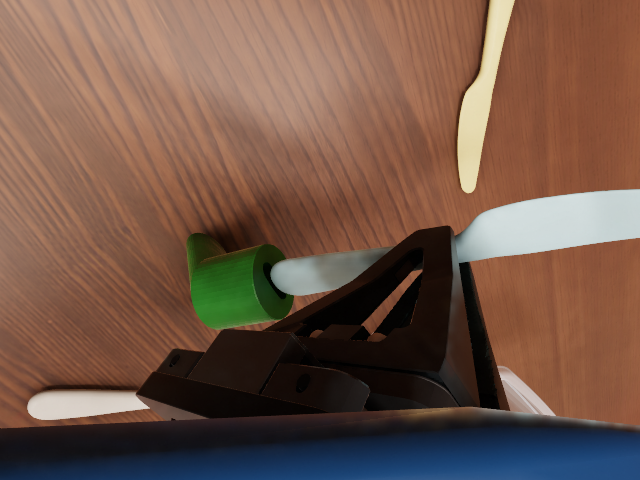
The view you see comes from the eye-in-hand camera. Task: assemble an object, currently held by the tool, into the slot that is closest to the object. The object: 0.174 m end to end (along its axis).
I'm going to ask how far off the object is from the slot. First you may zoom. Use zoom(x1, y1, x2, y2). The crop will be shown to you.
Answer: zoom(210, 190, 410, 390)
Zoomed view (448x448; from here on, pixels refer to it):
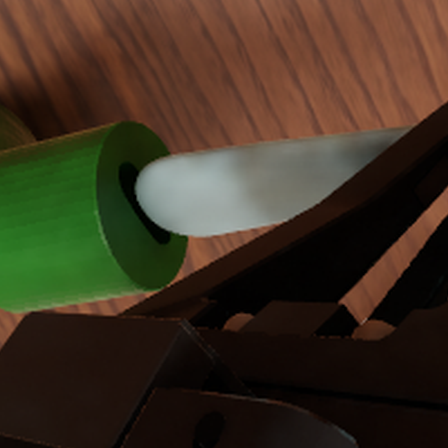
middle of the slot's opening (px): (145, 204)
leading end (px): (145, 203)
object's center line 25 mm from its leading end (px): (235, 189)
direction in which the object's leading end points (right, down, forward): [-0.81, 0.18, 0.56]
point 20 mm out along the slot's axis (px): (224, 188)
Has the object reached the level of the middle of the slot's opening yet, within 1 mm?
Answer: yes
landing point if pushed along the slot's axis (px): (145, 204)
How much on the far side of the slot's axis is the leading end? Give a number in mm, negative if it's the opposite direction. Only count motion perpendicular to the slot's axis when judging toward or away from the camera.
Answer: 0
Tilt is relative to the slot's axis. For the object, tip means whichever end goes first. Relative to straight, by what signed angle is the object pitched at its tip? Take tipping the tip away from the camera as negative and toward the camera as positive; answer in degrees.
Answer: -10.4°
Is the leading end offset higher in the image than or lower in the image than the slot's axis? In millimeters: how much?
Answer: 0 mm
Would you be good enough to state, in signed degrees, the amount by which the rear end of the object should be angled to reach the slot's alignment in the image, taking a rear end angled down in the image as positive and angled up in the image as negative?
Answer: -1.6°
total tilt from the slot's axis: 10.5°
